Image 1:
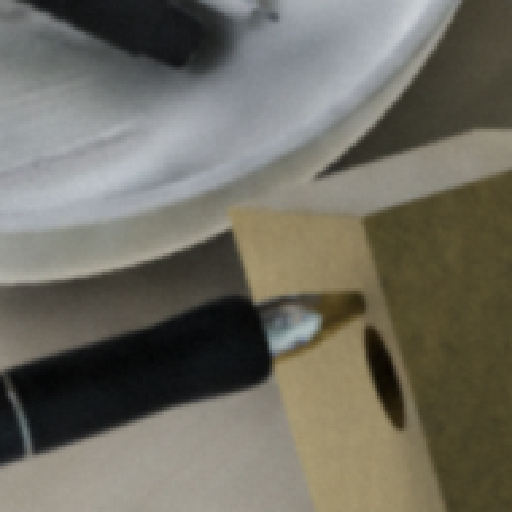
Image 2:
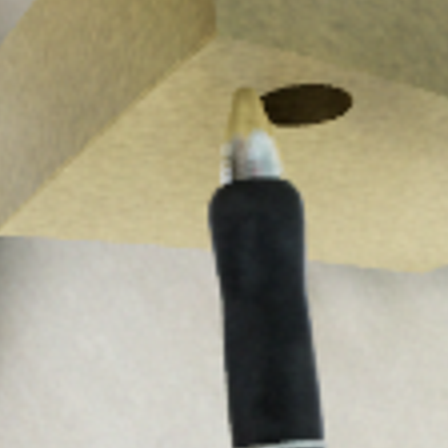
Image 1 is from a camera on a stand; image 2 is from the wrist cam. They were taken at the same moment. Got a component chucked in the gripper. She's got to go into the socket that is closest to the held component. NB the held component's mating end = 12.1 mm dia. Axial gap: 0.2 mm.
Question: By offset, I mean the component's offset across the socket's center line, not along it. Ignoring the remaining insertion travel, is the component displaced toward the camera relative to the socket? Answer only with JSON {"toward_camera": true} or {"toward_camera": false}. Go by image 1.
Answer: {"toward_camera": true}
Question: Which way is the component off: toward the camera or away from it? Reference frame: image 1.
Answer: Toward the camera, 2 mm.
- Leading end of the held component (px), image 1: (363, 301)
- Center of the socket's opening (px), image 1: (384, 378)
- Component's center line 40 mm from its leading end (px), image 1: (63, 399)
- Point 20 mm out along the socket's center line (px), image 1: (236, 425)
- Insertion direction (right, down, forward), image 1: [0.93, -0.29, 0.20]
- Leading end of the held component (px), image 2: (244, 90)
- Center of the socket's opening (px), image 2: (301, 106)
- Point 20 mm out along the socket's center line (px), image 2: (316, 244)
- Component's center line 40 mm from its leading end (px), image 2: (273, 395)
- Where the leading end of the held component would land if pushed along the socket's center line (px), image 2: (244, 89)
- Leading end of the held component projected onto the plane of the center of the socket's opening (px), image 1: (364, 301)
